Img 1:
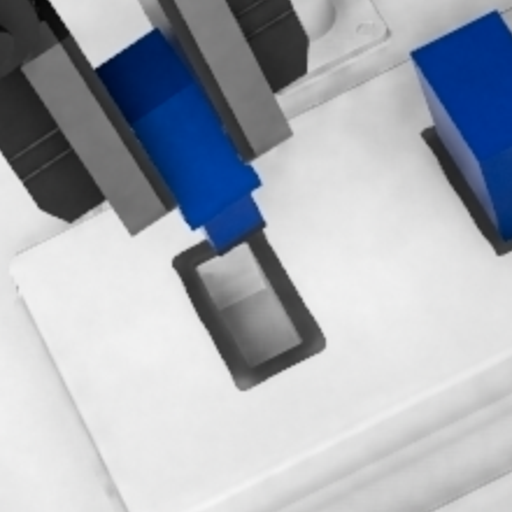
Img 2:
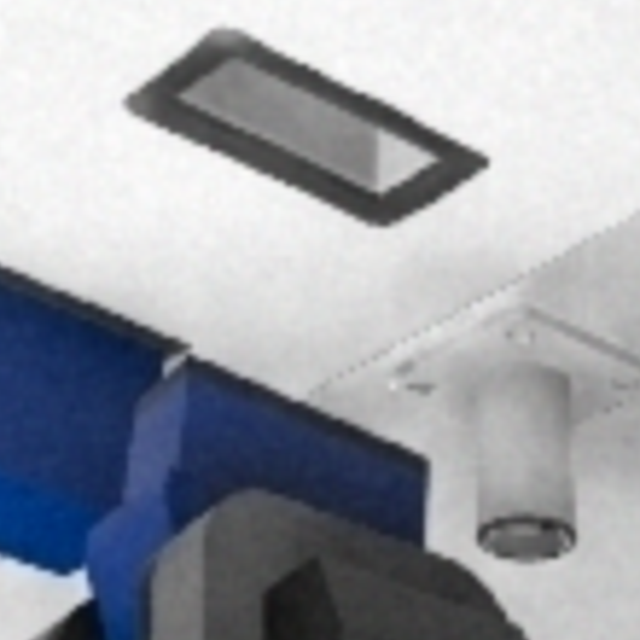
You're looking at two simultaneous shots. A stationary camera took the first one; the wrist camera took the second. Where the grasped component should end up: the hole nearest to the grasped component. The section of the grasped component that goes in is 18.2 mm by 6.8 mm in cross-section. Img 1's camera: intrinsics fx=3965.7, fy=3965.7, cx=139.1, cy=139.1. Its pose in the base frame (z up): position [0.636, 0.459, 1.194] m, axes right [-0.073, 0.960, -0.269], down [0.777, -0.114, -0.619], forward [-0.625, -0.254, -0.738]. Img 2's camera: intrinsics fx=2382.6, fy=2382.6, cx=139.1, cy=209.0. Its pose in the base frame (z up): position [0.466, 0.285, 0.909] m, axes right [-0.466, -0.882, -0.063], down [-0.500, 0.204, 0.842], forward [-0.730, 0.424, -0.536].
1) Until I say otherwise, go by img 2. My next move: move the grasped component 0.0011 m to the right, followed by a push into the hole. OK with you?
No. Tilt the grasped component's rear end 2 degrees to the right and 7 degrees away from the viewer, pivoting on its leading end. Roll it 7 degrees clockwise, as seen from its rear end. Then make that move, and slide it straight in.

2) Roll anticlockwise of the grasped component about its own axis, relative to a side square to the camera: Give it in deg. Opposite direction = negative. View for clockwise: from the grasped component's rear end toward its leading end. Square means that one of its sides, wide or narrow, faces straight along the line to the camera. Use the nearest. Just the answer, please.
-30
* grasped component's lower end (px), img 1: (206, 191)
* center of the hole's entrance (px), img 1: (247, 302)
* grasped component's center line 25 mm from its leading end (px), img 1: (146, 80)
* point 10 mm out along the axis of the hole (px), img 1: (227, 254)
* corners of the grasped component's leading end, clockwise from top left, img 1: (146, 157), (192, 126), (267, 225), (220, 257)
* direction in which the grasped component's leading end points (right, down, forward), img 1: [0.29, 0.52, 0.81]
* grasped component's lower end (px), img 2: (283, 430)
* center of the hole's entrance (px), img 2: (309, 134)
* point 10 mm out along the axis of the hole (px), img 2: (305, 256)
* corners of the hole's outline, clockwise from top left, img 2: (165, 104), (232, 55), (450, 163), (380, 206)
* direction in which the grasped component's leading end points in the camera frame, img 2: [0.11, -0.77, 0.63]
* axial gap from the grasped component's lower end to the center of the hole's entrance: 0.0232 m
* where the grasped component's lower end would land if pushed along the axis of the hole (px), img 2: (294, 132)
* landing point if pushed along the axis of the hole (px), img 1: (254, 305)

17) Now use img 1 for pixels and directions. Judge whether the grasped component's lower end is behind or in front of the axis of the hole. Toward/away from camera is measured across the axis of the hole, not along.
in front

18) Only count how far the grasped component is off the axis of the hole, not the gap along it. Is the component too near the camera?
Yes

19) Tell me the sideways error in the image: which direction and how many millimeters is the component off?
Right, 0.7 mm
